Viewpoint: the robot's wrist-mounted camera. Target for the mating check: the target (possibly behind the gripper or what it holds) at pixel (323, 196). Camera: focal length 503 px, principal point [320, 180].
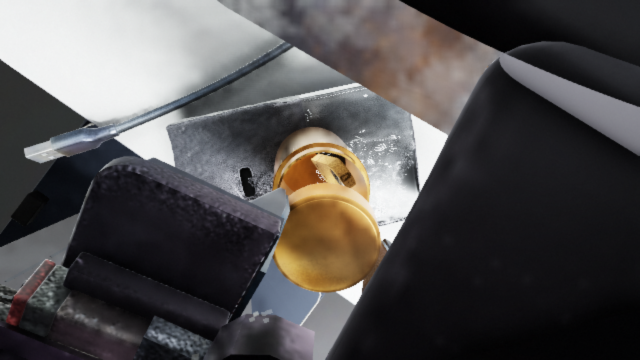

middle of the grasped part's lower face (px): [325, 231]
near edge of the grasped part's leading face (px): [310, 184]
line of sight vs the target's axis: 14 deg
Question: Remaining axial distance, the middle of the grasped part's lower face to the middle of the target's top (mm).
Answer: Unclear from nearly end-on: roughly 3 to 20 mm. A look from the side would settle it.
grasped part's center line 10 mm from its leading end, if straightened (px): [328, 241]
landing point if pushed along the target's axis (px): [323, 226]
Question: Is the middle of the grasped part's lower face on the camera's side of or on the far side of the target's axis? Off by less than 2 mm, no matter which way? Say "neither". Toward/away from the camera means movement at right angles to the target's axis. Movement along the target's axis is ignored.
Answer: far side
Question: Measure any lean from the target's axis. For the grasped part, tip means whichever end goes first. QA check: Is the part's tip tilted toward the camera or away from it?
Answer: The tip is tilted 8° toward the camera.
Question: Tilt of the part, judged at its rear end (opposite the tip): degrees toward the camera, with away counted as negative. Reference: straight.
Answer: -8°
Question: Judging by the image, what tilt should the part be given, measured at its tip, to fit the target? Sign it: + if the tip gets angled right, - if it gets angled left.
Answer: -7°
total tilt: 10 deg
